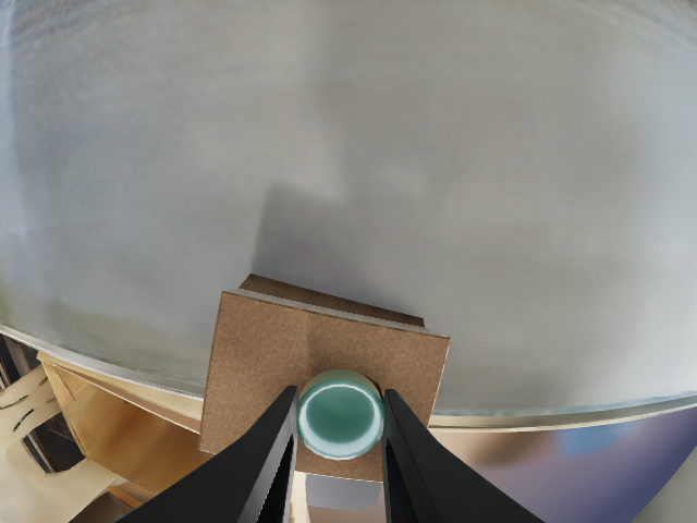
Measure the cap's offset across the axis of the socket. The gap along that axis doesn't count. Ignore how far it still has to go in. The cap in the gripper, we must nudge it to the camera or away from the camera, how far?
Away from the camera, 5 mm.

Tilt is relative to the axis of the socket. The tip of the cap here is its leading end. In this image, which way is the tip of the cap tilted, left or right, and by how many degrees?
Right, 5 degrees

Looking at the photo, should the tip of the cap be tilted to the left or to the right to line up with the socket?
To the left.

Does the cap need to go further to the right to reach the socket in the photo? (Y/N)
Y

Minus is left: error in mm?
-2 mm
